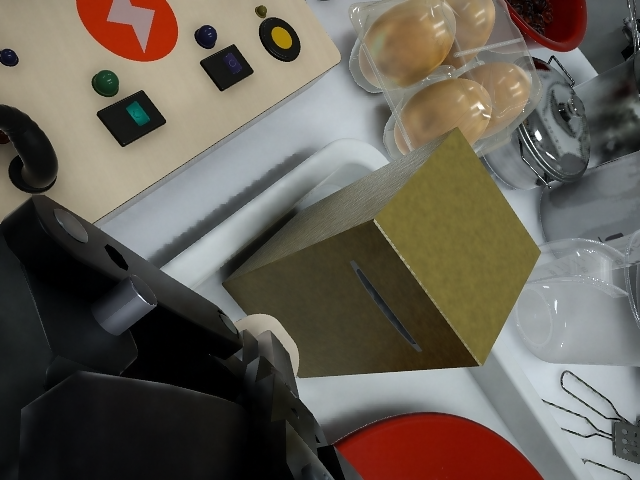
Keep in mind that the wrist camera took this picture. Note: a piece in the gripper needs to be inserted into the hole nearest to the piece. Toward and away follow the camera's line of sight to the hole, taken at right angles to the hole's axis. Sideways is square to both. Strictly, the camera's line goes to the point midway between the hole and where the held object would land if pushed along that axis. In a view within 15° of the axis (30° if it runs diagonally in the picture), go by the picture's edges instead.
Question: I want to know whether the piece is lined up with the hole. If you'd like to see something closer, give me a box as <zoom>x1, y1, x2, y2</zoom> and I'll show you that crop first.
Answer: <zoom>190, 140, 500, 450</zoom>
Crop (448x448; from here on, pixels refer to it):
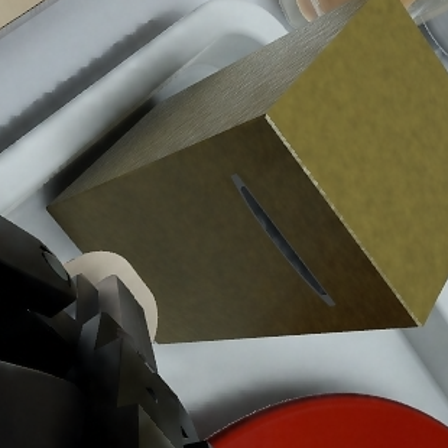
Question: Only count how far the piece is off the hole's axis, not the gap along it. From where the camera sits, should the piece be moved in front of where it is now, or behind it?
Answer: in front
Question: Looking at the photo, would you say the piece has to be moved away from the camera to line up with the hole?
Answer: No
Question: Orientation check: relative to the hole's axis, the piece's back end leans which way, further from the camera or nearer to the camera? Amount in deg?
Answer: 4° further
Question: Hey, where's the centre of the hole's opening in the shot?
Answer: (281,242)
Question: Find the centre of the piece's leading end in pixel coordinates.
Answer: (138,277)
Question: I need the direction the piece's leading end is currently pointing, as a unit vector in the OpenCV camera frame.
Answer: [0.63, -0.57, 0.53]
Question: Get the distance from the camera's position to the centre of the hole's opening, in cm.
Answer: 17.0 cm
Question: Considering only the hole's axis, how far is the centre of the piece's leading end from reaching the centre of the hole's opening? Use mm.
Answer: 19.3 mm
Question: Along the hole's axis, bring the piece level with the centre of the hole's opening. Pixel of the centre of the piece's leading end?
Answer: (184,224)
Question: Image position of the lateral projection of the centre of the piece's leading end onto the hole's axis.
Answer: (236,302)
